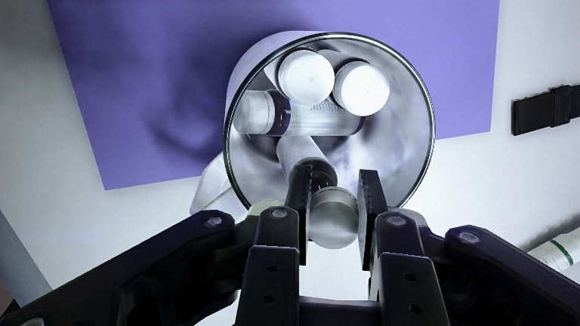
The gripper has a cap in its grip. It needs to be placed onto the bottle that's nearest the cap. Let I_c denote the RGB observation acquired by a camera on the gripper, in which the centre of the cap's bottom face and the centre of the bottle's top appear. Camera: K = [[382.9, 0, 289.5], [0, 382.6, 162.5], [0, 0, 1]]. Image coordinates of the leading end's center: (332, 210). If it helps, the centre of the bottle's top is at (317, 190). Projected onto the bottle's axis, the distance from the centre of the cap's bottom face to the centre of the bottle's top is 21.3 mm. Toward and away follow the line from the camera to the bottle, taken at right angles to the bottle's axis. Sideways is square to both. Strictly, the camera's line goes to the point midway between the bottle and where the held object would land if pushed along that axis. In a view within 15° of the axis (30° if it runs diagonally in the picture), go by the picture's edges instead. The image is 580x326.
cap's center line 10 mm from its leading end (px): (333, 221)
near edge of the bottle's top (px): (310, 176)
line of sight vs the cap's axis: 27.2°
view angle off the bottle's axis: 26.4°
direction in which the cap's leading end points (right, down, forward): [0.10, -0.35, 0.93]
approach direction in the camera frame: [-0.14, -0.33, 0.93]
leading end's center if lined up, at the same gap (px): (328, 211)
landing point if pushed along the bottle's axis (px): (321, 189)

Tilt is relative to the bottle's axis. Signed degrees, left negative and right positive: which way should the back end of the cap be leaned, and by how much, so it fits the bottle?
+12.6°

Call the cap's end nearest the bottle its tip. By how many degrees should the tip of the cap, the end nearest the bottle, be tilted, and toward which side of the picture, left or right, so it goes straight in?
12.6° to the left
